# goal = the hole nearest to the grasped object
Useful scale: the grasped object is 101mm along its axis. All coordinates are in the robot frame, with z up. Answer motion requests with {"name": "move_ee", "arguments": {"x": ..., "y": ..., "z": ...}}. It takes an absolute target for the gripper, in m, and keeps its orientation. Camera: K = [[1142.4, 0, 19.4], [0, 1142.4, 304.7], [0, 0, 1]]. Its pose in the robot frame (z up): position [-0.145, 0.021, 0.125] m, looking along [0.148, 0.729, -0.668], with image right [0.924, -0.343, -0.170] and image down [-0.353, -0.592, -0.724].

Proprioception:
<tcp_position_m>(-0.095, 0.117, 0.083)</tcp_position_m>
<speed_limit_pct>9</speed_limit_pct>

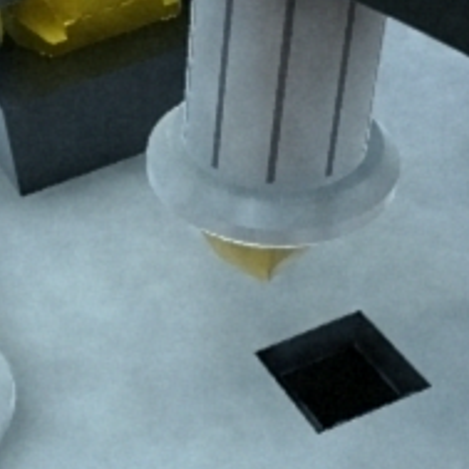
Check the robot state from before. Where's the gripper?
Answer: (-0.095, 0.117, 0.083)
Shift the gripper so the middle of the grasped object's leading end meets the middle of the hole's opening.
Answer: {"name": "move_ee", "arguments": {"x": -0.089, "y": 0.109, "z": 0.068}}
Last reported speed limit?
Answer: 9%
